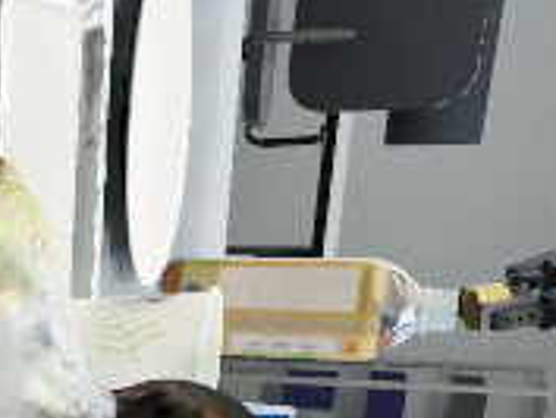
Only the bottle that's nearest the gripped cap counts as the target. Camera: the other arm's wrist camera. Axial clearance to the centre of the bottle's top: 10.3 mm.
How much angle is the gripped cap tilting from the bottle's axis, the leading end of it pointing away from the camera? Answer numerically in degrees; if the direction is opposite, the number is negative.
-19

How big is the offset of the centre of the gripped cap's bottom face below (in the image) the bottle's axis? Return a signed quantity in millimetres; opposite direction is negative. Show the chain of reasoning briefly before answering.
Leading end at (471,310), bottle at (455,311)
Gap along the axis ≈ 10.3 mm
Pushed straight on, it lands at (455,309)
Its miss has a component of 1.6 px up in the image
Scale that way ≈ 1.45 px/mm
Offset = 1.6 / 1.45 = 1.1 mm
=> -1.1

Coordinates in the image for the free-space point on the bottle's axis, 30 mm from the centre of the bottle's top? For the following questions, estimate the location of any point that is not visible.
(503,312)
